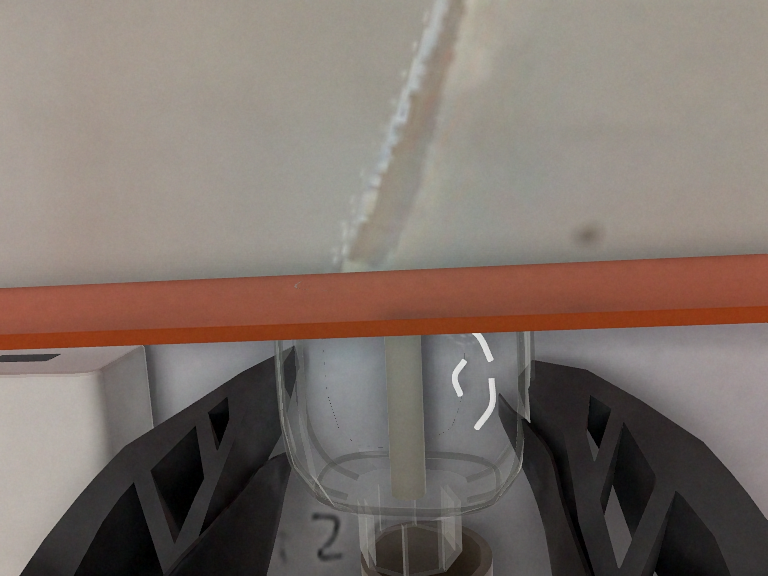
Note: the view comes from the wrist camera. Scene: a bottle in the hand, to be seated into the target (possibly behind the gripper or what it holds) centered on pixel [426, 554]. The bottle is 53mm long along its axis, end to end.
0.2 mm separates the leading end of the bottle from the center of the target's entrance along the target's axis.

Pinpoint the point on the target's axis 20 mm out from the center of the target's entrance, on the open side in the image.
[422, 456]
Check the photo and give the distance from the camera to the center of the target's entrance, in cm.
13.7 cm
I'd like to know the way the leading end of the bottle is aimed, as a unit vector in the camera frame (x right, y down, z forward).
[0.04, 0.99, 0.16]
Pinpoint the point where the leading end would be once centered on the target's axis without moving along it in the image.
[425, 553]
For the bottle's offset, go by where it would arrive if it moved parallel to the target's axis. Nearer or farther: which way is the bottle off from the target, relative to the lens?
Farther
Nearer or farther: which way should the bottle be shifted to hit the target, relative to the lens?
Nearer
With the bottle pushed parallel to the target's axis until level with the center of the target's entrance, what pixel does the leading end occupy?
[410, 550]
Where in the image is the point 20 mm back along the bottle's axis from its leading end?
[406, 451]
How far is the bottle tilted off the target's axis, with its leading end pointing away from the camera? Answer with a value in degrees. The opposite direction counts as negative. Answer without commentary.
-1
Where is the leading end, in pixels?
[410, 549]
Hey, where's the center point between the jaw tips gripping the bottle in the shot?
[406, 387]
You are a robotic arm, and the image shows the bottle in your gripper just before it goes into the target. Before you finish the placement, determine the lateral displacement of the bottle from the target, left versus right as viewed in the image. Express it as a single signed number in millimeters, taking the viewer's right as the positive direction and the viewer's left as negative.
-3 mm
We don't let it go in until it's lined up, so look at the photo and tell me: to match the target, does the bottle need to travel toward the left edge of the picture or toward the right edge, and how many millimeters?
Toward the right edge, 3 mm
